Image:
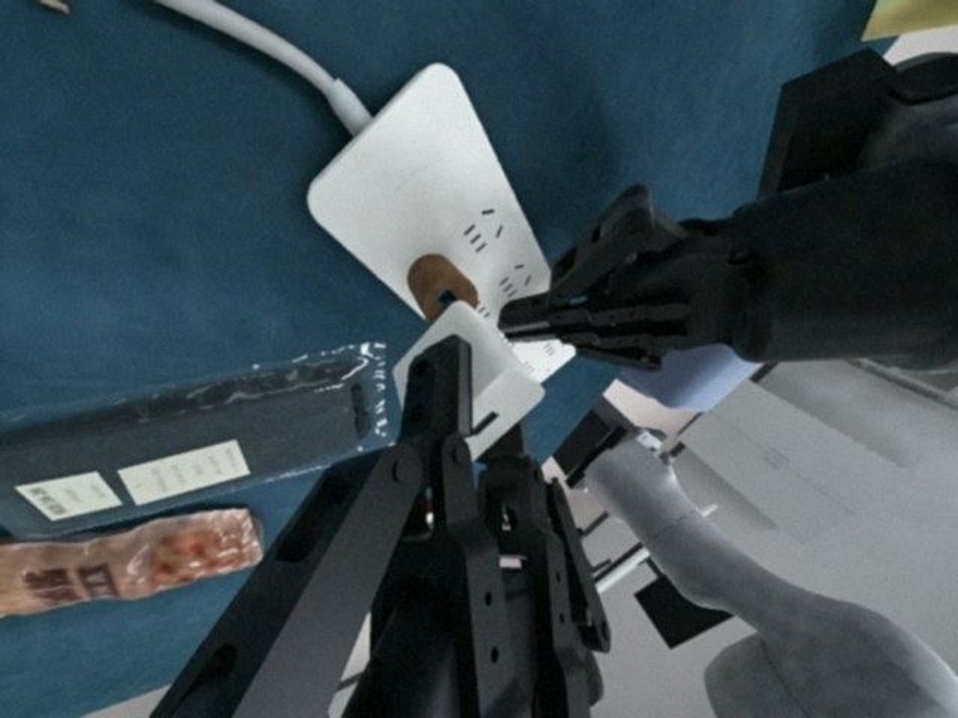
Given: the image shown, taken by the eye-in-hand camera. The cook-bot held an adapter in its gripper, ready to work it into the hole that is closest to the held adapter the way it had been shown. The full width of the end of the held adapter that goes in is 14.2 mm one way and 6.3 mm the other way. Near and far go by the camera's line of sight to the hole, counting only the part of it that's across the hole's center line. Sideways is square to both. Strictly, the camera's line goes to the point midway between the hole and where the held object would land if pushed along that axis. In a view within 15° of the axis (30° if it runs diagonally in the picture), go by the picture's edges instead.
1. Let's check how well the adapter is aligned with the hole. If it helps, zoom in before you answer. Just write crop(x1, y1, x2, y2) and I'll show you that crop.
crop(400, 230, 550, 380)
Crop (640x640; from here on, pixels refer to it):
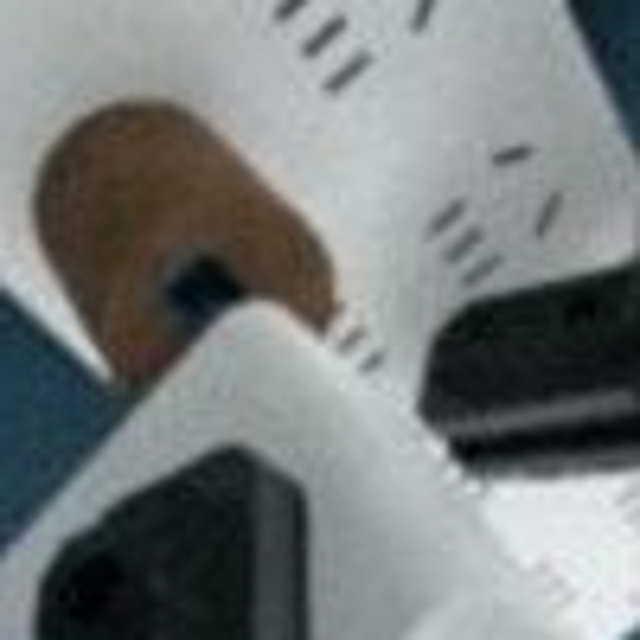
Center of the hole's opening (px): x=222, y=318
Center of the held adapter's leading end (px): x=232, y=343
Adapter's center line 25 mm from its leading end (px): x=306, y=453
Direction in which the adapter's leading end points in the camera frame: [-0.38, -0.60, 0.70]
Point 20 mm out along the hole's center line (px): x=281, y=398
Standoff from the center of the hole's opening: 2 mm
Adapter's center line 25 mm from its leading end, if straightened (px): x=310, y=448
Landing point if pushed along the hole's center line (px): x=227, y=335

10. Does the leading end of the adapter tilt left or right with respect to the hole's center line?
Right

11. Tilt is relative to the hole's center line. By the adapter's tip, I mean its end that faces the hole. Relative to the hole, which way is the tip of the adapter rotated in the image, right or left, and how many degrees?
Right, 2 degrees

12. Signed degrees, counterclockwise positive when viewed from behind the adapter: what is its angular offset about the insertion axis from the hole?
+8

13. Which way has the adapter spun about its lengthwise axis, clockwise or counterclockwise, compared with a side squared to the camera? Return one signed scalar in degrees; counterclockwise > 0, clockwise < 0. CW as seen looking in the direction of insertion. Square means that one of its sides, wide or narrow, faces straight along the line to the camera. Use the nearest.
+16

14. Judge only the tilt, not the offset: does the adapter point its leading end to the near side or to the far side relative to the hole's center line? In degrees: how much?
0 degrees

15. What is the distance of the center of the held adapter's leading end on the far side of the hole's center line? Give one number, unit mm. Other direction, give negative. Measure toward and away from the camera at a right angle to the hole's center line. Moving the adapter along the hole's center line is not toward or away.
+2
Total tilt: 2 degrees
